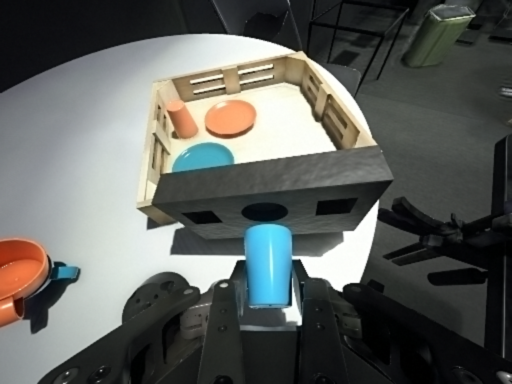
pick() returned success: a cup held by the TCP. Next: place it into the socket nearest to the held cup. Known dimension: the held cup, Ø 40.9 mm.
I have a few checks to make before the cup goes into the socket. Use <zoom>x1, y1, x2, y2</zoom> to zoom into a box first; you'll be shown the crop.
<zoom>180, 170, 360, 350</zoom>
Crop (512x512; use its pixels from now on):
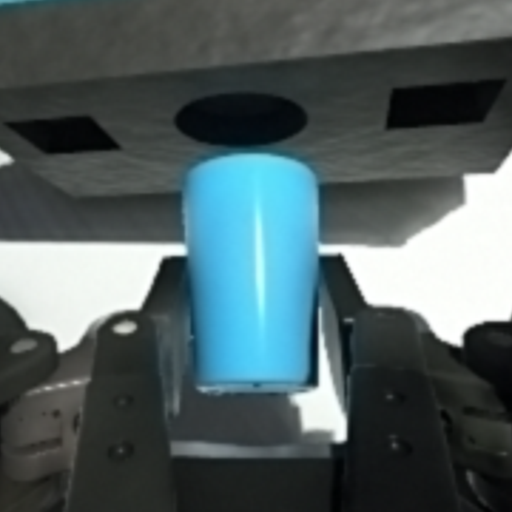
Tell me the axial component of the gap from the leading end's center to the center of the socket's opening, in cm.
1.8
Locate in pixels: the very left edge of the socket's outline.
(174, 124)
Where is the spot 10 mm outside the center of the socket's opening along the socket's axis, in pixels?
(241, 153)
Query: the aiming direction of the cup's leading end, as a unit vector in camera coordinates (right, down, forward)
[0.00, -0.79, 0.61]
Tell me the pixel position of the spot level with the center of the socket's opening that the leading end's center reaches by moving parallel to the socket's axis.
(247, 131)
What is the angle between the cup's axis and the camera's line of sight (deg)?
66
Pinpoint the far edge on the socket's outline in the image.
(241, 147)
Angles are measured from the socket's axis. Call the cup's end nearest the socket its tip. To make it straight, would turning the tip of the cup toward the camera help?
Yes
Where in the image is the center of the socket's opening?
(241, 122)
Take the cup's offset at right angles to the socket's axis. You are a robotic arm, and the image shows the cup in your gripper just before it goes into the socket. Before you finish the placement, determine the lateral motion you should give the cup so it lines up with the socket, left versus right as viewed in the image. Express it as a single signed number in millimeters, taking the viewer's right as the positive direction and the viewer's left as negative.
-2 mm
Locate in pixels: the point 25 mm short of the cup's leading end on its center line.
(252, 268)
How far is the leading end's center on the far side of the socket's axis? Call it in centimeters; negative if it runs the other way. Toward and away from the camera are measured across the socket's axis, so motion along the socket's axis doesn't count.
0.7
